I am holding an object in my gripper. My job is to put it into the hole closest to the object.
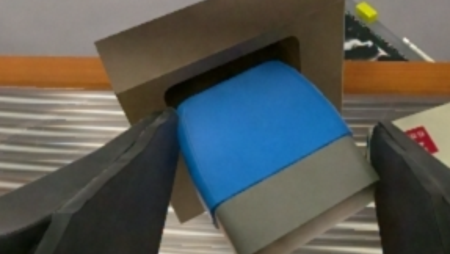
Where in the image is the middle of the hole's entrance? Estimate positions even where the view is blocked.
(237, 83)

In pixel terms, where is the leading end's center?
(229, 93)

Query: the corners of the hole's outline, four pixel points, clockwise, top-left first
(160, 90), (298, 32), (301, 77), (177, 133)

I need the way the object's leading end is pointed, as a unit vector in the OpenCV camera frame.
[-0.51, -0.72, 0.48]

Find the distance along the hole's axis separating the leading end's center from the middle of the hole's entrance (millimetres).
1.8

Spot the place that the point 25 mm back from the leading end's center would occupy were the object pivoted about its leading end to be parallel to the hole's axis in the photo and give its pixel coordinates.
(263, 148)

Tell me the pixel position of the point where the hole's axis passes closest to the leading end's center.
(239, 86)

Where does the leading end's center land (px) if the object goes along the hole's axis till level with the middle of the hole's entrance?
(226, 89)

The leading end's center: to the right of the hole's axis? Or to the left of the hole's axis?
Left

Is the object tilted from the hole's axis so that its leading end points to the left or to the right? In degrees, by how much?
0°

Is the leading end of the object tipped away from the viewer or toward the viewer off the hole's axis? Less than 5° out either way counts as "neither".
Toward

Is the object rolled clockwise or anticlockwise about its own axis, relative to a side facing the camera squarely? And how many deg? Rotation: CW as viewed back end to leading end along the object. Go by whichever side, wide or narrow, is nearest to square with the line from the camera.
12° clockwise
